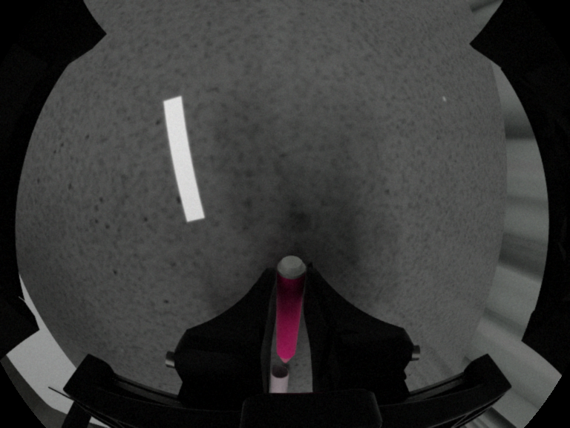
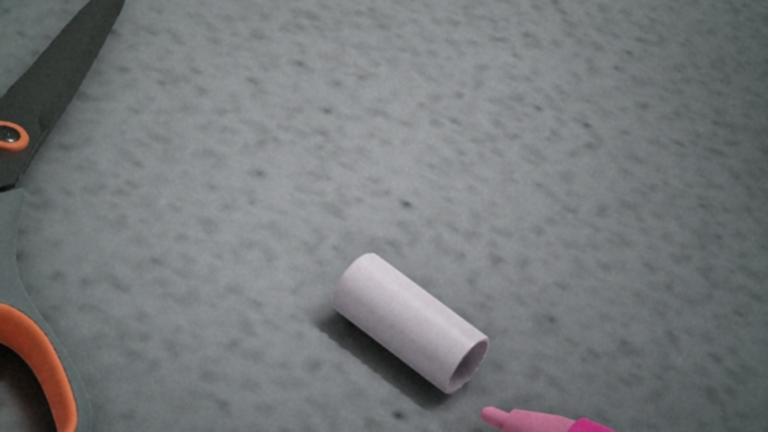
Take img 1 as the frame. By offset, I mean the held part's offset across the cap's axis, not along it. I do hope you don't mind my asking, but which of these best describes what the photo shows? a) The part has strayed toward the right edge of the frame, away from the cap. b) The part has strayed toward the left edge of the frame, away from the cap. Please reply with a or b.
a
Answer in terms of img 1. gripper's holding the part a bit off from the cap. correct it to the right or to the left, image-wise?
to the left
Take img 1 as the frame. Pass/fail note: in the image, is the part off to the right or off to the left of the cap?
Off to the right
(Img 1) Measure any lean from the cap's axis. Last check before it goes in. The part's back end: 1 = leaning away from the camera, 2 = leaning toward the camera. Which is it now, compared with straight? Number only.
2
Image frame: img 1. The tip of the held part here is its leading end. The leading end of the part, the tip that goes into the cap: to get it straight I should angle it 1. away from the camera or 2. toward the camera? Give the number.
2
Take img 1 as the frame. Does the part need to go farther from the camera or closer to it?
Closer to the camera, by 5 mm.
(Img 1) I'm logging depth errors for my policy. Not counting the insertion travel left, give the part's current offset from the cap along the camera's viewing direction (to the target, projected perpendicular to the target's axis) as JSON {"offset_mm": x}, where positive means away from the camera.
{"offset_mm": 5}
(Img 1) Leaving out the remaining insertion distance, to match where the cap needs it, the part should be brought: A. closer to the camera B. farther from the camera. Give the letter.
A
